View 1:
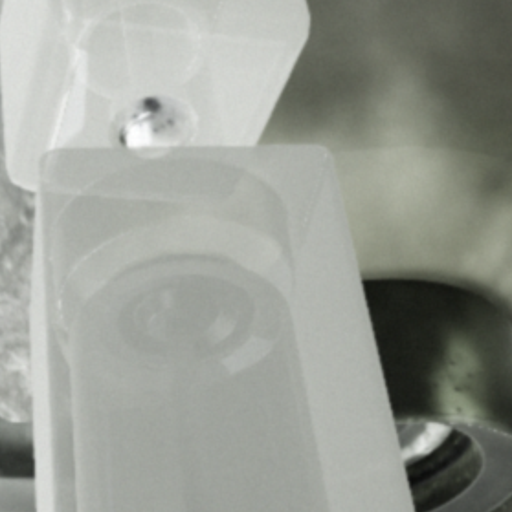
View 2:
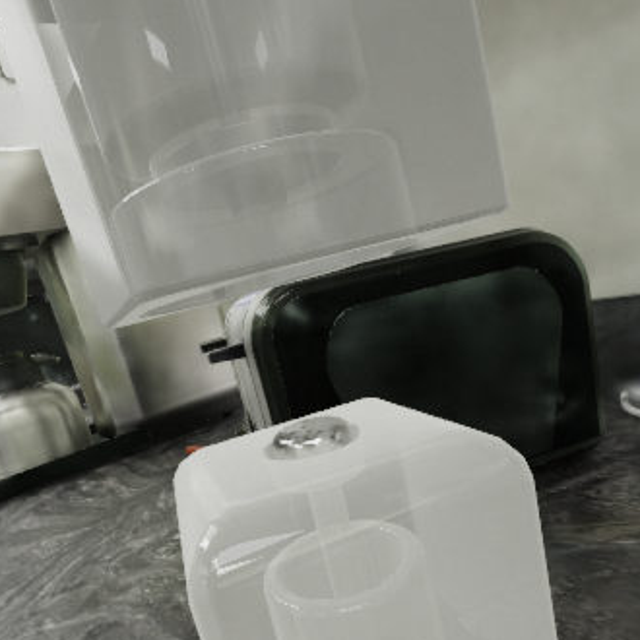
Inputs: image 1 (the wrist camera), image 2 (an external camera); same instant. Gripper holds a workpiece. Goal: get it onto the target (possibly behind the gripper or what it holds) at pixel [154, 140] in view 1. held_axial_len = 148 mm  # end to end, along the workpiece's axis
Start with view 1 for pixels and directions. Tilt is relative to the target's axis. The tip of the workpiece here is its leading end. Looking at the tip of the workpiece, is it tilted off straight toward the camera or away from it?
Away

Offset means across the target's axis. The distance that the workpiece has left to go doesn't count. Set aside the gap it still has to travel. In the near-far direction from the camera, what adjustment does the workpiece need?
Move it nearer the camera.
